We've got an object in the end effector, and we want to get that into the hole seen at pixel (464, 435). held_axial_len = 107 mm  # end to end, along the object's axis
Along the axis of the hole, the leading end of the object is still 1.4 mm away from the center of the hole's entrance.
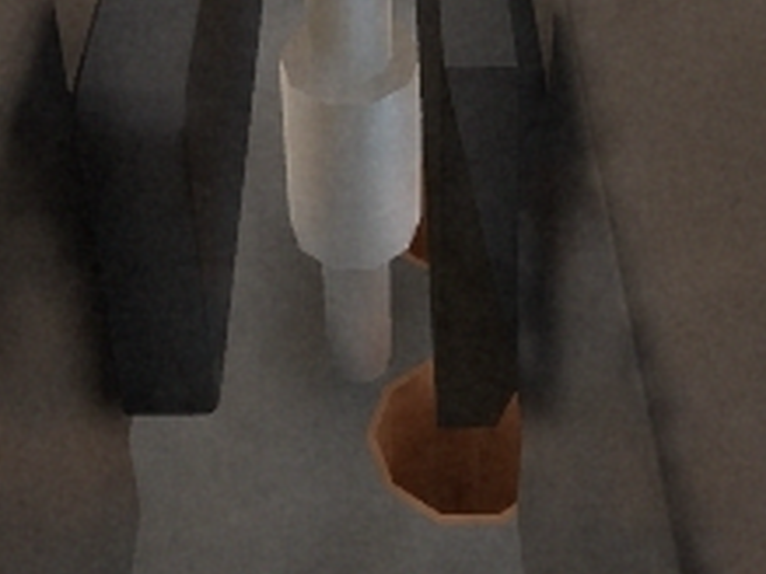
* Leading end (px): [358, 355]
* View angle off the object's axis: 36 degrees
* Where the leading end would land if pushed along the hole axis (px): [358, 368]
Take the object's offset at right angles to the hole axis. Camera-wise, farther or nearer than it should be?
Farther
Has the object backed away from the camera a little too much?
Yes
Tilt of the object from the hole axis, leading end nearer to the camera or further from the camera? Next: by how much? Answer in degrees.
6 degrees further
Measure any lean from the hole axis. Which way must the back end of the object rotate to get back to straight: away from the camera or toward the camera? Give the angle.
Away from the camera, 6°
